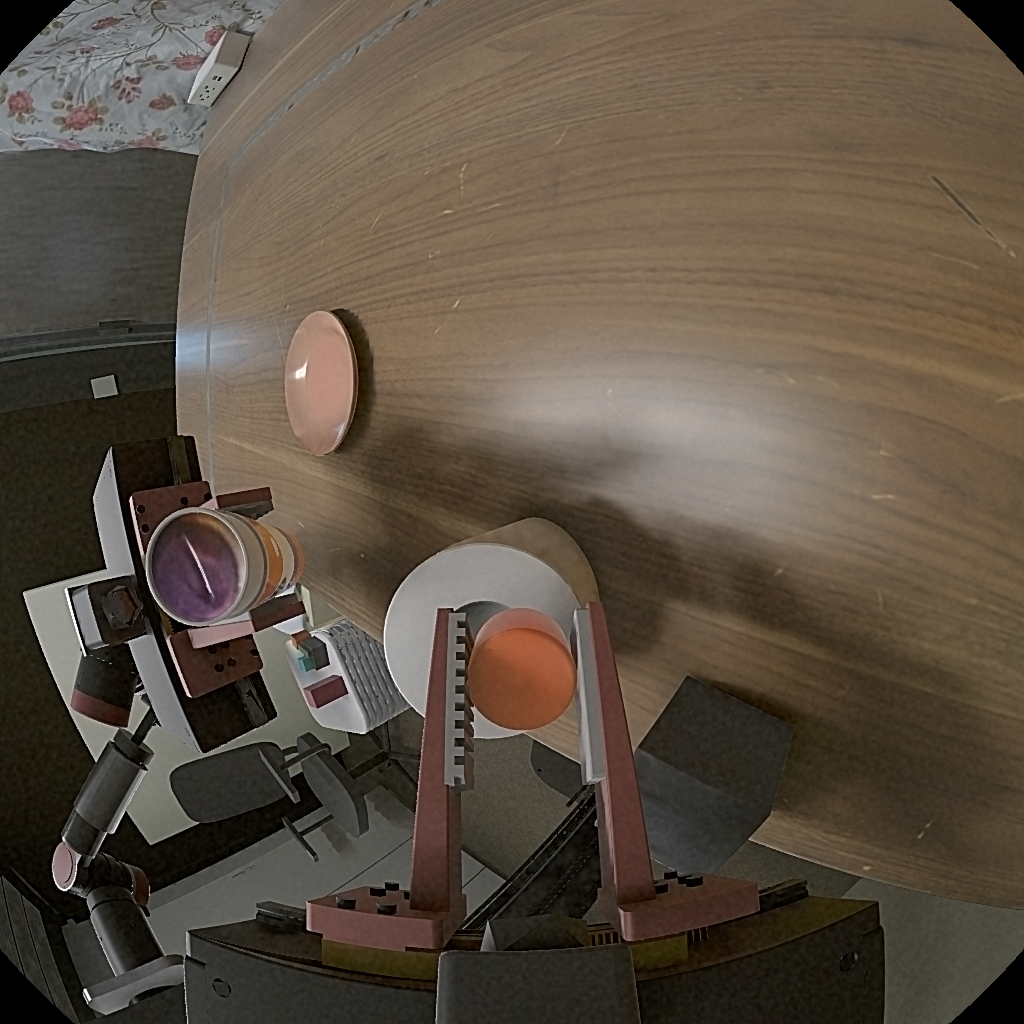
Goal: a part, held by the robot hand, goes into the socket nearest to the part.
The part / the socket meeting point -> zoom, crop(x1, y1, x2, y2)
crop(310, 480, 600, 770)
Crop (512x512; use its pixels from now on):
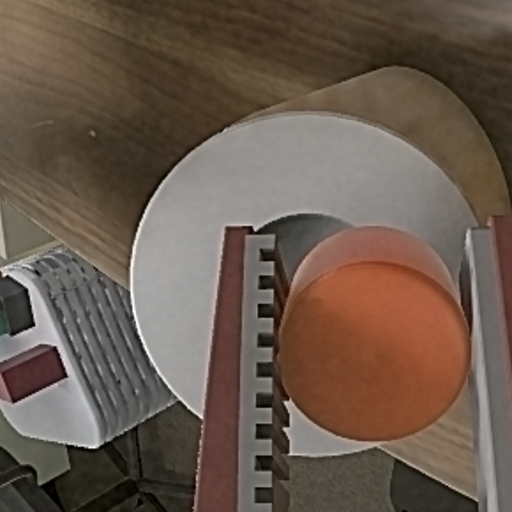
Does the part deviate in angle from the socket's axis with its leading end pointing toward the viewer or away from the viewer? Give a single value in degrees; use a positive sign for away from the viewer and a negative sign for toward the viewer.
1
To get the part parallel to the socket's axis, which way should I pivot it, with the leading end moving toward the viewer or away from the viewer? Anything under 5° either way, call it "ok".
ok
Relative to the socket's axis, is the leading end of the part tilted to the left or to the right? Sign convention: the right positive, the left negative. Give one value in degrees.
1
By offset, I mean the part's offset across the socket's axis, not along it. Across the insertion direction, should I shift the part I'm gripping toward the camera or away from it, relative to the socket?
I should shift it away from the camera.
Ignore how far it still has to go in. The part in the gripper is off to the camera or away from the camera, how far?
To the camera, 4.5 mm.
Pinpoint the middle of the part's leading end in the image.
(372, 306)
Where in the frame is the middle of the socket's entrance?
(309, 295)
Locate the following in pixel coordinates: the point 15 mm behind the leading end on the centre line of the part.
(373, 335)
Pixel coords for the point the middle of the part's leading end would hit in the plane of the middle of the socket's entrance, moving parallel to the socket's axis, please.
(370, 276)
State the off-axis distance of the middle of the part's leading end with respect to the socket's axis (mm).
11.9
